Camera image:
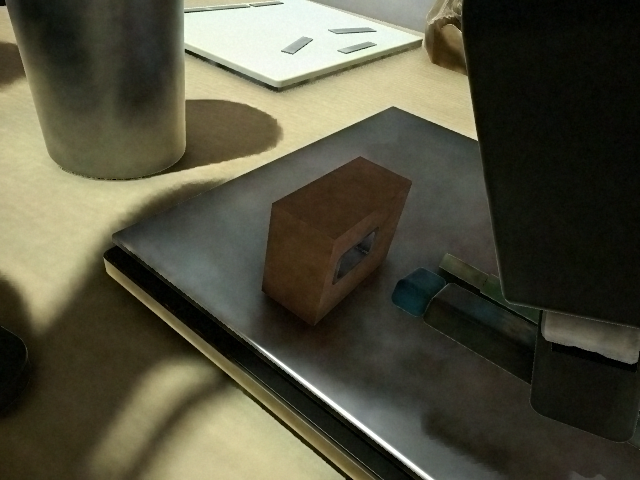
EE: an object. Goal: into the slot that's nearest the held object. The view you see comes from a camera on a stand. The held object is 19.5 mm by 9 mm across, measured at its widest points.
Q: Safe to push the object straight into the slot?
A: No. Roll the object 16 degrees anticlockwise, as seen from its rear end. Then guide it straight in.
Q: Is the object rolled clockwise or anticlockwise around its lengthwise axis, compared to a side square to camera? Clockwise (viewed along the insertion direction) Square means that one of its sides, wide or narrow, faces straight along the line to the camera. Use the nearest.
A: anticlockwise
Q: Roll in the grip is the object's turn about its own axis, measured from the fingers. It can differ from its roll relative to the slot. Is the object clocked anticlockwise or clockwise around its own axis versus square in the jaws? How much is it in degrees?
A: 10 degrees clockwise
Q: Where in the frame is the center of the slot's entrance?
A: (356, 254)
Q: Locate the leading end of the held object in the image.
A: (403, 282)
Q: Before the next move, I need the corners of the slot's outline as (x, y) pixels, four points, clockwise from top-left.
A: (342, 257), (376, 229), (368, 252), (335, 281)
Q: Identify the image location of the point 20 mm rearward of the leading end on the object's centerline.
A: (462, 315)
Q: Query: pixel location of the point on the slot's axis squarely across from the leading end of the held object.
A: (403, 282)
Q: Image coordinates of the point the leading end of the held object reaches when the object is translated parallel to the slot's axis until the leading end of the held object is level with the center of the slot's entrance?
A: (356, 254)
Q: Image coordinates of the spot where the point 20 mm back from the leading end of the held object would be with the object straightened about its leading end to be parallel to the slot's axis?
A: (462, 316)
